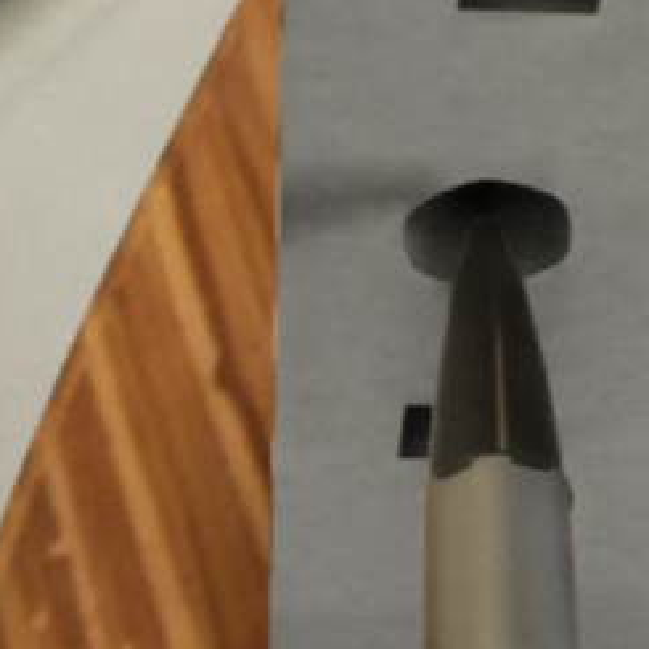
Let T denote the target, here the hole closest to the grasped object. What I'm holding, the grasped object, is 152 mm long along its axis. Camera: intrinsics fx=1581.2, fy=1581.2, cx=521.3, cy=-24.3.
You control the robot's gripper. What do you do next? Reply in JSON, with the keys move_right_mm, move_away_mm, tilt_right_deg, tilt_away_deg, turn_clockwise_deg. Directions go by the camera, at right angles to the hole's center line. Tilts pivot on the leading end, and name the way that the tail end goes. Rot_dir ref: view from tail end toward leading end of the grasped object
{"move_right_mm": 0.1, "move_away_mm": 6.3, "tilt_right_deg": 1, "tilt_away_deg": 0, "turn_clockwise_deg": 0}
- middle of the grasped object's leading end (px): (485, 220)
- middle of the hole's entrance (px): (487, 237)
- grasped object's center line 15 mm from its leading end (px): (493, 436)
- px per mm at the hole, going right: 14.9
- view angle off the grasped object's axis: 54°
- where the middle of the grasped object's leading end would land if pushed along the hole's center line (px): (482, 179)
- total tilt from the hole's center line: 1°
